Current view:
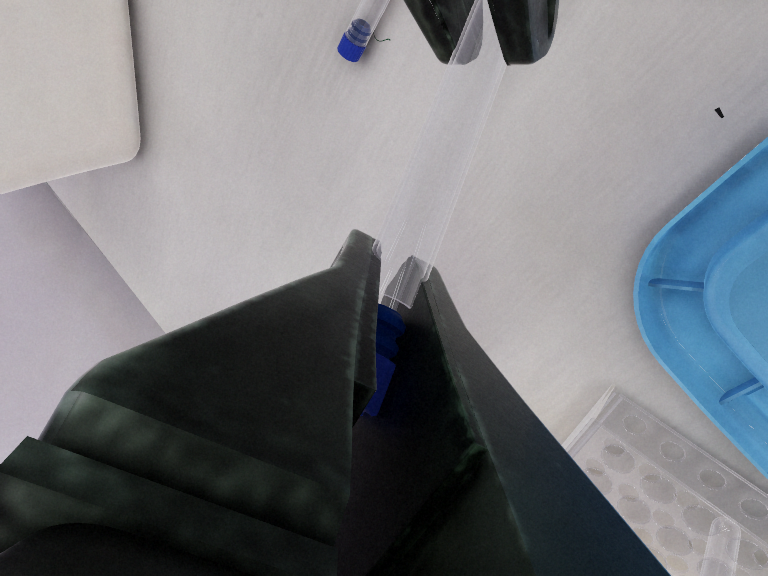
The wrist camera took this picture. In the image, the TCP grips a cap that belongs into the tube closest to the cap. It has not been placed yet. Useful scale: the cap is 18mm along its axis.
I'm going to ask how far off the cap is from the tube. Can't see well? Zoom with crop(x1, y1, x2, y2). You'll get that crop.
crop(350, 250, 470, 370)
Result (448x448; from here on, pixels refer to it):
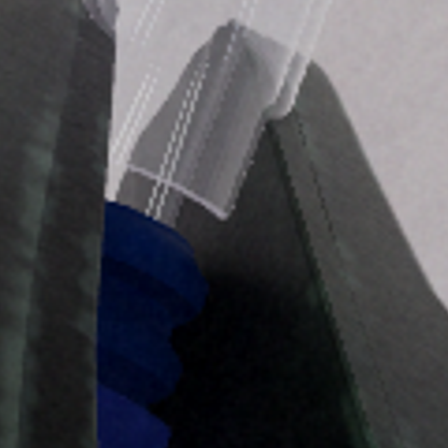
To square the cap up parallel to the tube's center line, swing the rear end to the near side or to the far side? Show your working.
Leading end at (121, 231)
10 mm back along its center line: (46, 422)
If it were straight, that would be at (45, 425)
The difference has a component of 2.4 px to the near side
At about 2.53 px/mm, that's 2.4 / 2.53 = 0.9 mm
Its rear end leans asin(0.9 / 10) = 5° that way, so its leading end points to the far side
So: Far side
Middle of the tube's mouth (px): (129, 196)
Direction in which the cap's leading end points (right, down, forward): [0.34, -0.87, 0.35]
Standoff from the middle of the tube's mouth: 2.2 mm
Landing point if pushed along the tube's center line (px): (137, 190)
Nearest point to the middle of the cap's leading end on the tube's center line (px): (113, 236)
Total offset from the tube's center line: 1.7 mm
